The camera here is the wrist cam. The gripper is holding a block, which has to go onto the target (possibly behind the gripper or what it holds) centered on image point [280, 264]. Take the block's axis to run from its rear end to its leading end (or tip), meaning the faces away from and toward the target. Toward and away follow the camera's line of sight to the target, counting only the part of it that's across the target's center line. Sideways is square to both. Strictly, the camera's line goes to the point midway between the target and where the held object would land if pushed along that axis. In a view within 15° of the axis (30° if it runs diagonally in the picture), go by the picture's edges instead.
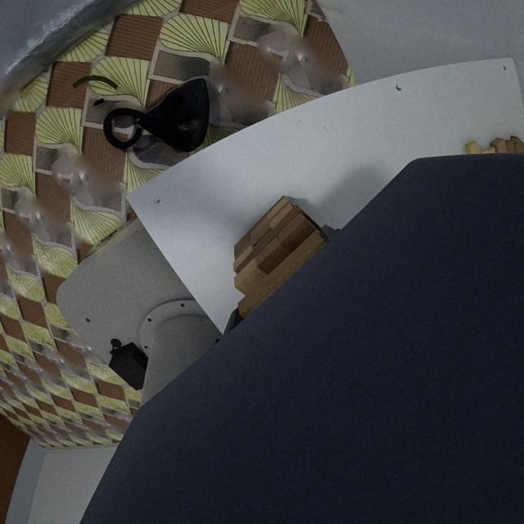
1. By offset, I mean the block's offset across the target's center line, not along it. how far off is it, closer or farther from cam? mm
farther, 2 mm

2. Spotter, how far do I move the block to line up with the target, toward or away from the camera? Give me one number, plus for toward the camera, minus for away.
+2 mm
